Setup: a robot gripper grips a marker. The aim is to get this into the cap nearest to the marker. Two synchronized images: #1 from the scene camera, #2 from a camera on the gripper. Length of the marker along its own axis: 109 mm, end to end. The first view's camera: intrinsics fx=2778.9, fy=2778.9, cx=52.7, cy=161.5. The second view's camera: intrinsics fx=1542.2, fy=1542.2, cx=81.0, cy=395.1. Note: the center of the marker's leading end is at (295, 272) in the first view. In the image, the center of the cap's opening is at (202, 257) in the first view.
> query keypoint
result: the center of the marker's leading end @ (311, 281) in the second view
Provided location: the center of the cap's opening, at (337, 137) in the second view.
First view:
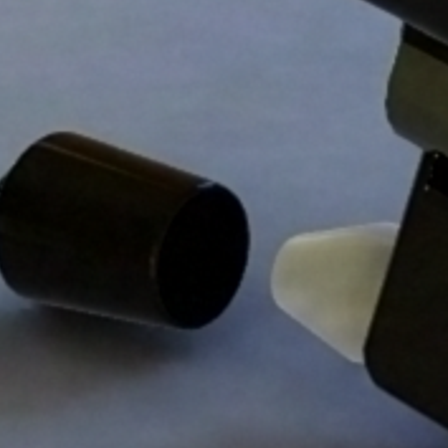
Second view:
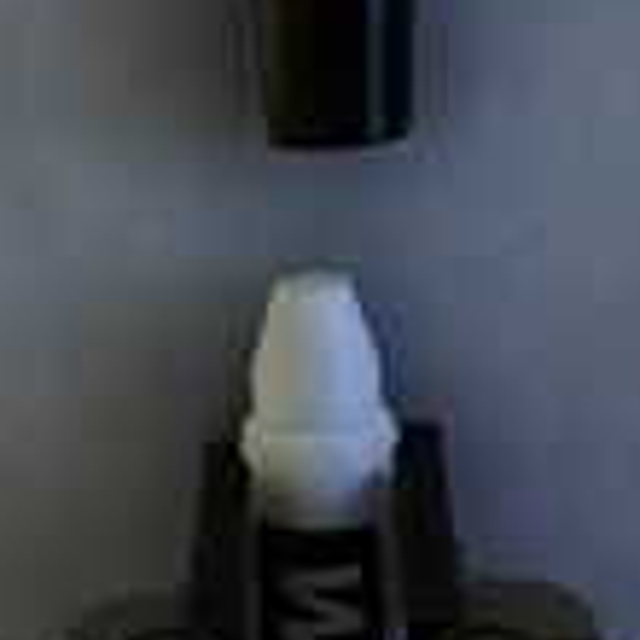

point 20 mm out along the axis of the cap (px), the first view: (350, 298)
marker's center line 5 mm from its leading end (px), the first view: (334, 282)
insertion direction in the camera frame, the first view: [-0.73, -0.19, 0.66]
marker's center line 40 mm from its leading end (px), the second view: (327, 604)
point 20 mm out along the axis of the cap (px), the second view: (346, 310)
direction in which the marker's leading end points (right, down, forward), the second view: [-0.09, -0.95, -0.29]
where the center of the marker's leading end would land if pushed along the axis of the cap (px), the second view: (302, 144)
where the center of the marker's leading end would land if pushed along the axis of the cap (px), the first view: (180, 241)
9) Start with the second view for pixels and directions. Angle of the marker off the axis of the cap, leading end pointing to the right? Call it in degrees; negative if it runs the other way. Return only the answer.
0
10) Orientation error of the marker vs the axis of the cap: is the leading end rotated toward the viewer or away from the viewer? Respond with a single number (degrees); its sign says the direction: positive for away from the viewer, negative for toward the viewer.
+1
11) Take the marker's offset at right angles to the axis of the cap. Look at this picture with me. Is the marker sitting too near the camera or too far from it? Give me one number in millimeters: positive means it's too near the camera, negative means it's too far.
+2.4 mm
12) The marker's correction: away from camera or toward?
Away from the camera.
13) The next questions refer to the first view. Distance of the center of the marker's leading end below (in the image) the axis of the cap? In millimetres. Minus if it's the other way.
-1.1
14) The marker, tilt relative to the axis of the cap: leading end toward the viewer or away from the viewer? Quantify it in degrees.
away, 1°
